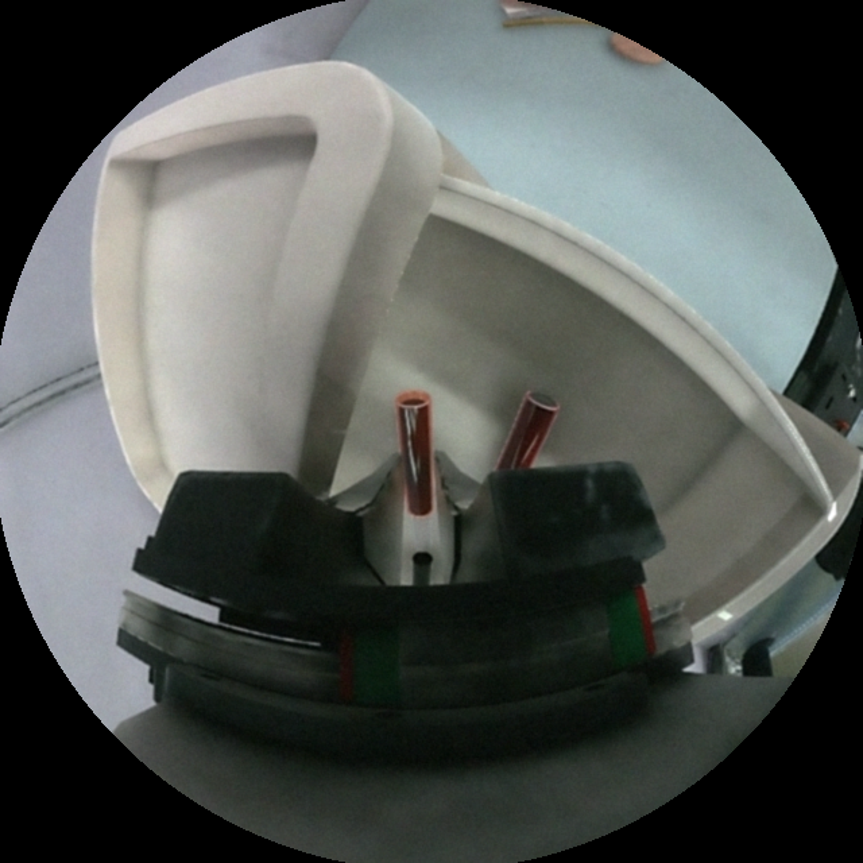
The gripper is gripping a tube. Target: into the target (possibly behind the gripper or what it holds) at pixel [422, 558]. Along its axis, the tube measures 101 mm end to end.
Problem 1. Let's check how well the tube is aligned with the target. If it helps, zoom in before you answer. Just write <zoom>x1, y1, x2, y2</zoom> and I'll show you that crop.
<zoom>350, 470, 490, 610</zoom>
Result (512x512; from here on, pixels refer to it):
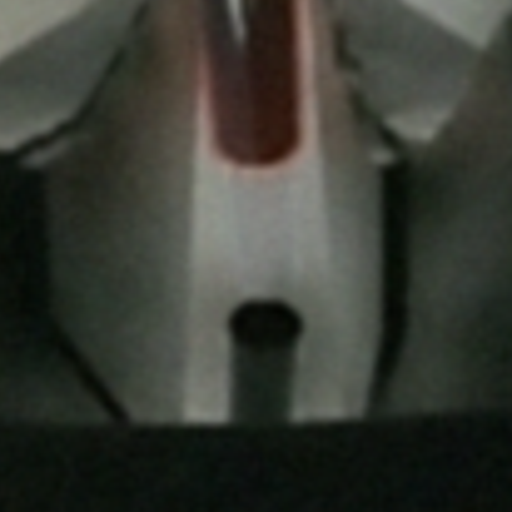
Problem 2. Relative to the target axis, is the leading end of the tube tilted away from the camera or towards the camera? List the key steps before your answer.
If it were straight, the tube would be seen about 42° from end-on
It's seen about 35° from end-on
Its back end leans 42 - 35 = 7° towards the camera, so its leading end points away from the camera
Final answer: Away
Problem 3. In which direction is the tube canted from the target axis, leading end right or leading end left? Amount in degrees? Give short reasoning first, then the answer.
Leading end at (268,277)
50 mm back along its center line: (252,67)
If it were straight, that would be at (280,36)
The difference has a component of 26.0 px left
At about 7.29 px/mm, that's 26.0 / 7.29 = 3.6 mm
Its back end leans asin(3.6 / 50) = 4° that way, so its leading end points right
Final answer: 4° right
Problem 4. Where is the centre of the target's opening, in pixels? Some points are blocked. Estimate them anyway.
(265,324)
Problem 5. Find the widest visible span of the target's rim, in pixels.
66
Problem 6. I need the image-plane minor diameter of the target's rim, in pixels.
49
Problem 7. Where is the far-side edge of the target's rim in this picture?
(266,300)
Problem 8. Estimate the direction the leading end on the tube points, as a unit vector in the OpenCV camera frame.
[0.02, 0.83, 0.56]
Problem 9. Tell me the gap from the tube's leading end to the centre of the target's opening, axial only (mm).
15.5
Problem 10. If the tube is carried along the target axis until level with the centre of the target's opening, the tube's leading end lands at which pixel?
(265,335)
